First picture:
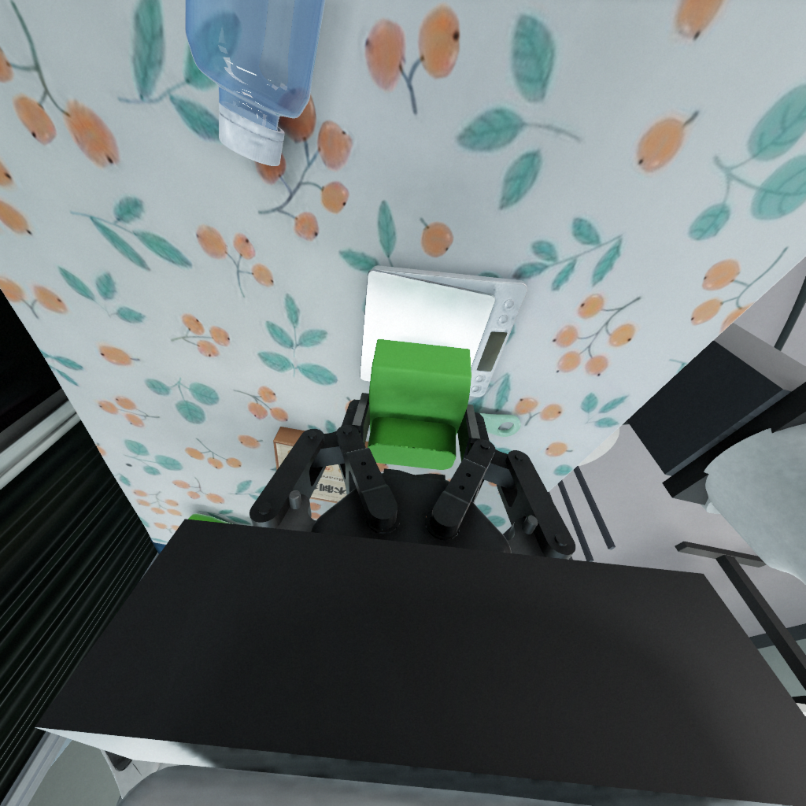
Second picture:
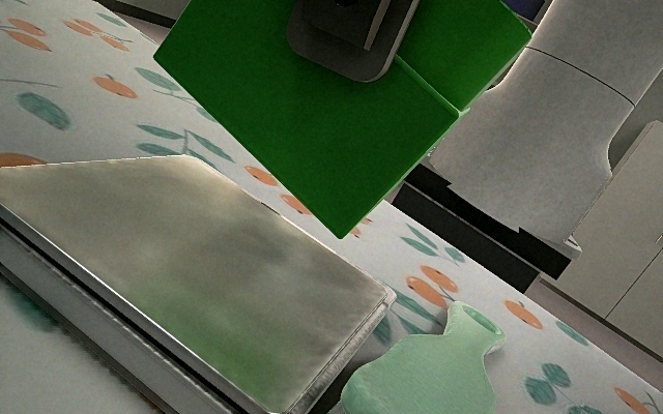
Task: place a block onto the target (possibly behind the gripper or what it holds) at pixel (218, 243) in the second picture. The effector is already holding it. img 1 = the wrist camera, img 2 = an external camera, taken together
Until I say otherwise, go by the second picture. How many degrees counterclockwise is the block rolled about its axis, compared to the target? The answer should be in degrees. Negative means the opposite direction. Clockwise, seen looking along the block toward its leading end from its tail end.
4
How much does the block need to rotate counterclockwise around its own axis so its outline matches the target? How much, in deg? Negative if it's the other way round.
-4
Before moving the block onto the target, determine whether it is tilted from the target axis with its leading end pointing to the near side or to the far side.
far side
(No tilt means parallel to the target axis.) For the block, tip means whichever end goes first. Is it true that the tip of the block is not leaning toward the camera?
Yes
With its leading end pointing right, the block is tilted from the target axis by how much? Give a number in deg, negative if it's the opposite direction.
-12
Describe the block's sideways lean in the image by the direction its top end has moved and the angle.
Right, 12°
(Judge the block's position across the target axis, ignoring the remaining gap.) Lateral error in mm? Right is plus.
4.5 mm
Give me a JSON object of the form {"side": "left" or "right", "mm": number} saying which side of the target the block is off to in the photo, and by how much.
{"side": "right", "mm": 4.5}
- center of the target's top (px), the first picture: (420, 342)
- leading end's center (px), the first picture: (418, 375)
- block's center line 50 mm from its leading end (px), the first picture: (414, 432)
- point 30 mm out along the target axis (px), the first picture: (419, 362)
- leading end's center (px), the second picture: (290, 137)
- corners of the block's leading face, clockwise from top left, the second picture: (150, 56), (256, 69), (388, 194), (339, 241)
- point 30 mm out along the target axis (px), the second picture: (260, 160)
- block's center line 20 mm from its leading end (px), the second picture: (334, 84)
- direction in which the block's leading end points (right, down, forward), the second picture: [-0.64, 0.69, 0.33]
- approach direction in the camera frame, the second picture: [-0.48, 0.83, 0.30]
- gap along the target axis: 40.6 mm
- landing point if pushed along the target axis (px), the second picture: (230, 251)
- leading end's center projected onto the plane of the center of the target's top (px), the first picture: (419, 347)
